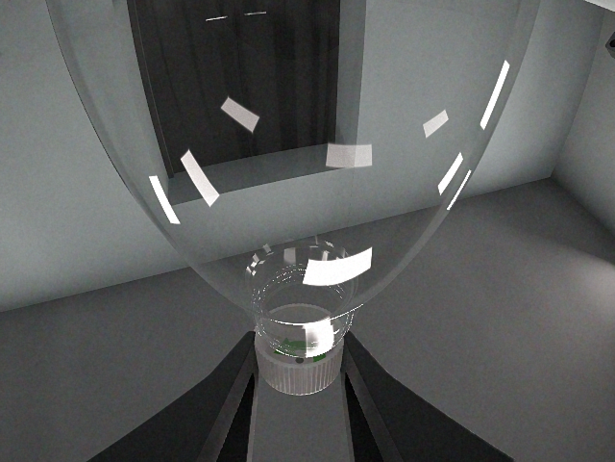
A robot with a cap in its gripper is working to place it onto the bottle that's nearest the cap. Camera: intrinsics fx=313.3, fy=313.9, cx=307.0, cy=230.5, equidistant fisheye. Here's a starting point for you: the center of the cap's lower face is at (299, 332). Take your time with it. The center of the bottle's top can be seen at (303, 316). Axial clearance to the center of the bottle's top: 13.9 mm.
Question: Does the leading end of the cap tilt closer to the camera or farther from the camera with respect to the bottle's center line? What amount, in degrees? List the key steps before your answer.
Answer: Leading end at (299, 332)
10 mm back along its center line: (299, 351)
If it were straight, that would be at (299, 344)
The difference has a component of 7.1 px closer to the camera
At about 2.44 px/mm, that's 7.1 / 2.44 = 2.9 mm
Its back end leans asin(2.9 / 10) = 17° that way, so its leading end points farther from the camera
Answer: farther, 17°

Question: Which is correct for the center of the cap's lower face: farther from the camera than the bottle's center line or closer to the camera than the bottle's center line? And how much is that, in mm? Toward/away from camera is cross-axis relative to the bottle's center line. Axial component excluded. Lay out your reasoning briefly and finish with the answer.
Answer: Leading end at (299, 332), bottle at (303, 316)
Gap along the axis ≈ 13.9 mm
Pushed straight on, it lands at (297, 312)
Its miss has a component of 4.5 px farther from the camera
Scale that way ≈ 2.81 px/mm
Offset = 4.5 / 2.81 = 1.6 mm
Answer: farther, 1.6 mm

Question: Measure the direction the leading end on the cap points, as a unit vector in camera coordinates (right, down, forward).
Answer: [0.01, -0.89, -0.46]
